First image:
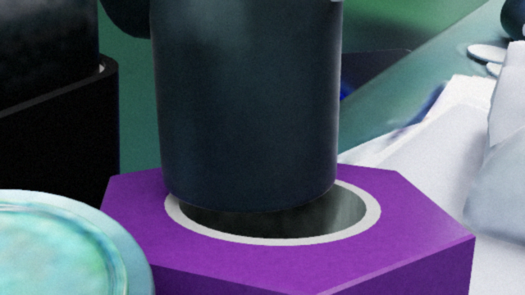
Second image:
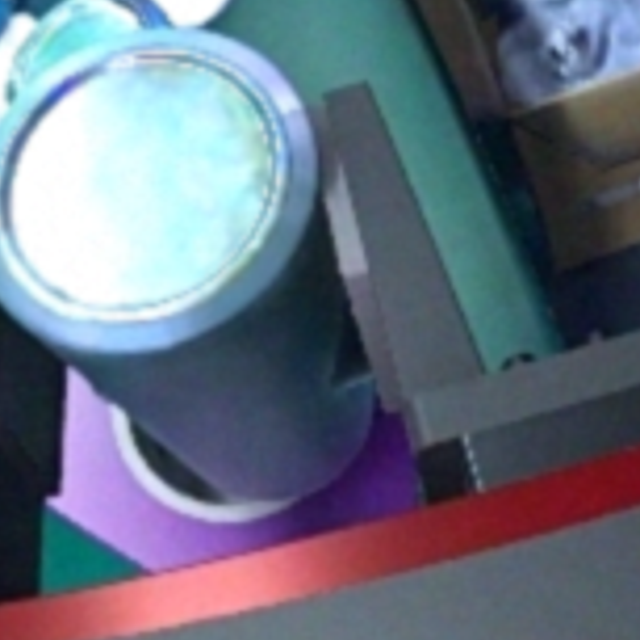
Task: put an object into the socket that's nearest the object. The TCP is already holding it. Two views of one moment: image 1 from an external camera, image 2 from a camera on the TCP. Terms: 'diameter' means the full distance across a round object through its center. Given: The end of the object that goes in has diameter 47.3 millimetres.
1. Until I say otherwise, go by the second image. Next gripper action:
Swing the object's tail end 4° right and 6° down in the image, pivoting on its leading end. Move the object 11 mm left. Then guide it straight in.
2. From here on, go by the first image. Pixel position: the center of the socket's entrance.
(272, 201)
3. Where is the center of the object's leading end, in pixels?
(249, 176)
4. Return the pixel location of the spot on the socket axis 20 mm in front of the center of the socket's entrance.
(274, 127)
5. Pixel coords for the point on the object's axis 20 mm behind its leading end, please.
(248, 106)
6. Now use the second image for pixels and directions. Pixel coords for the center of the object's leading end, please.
(271, 400)
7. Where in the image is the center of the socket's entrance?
(227, 400)
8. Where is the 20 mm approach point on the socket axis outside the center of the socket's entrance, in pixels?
(215, 386)
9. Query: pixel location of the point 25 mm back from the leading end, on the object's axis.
(251, 368)
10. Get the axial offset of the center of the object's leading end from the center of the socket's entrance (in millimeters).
4
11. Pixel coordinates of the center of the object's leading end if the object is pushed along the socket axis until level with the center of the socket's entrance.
(272, 402)
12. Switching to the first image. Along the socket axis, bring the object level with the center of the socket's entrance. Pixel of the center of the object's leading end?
(249, 190)
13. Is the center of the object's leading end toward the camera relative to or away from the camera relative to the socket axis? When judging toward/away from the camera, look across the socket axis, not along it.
Away
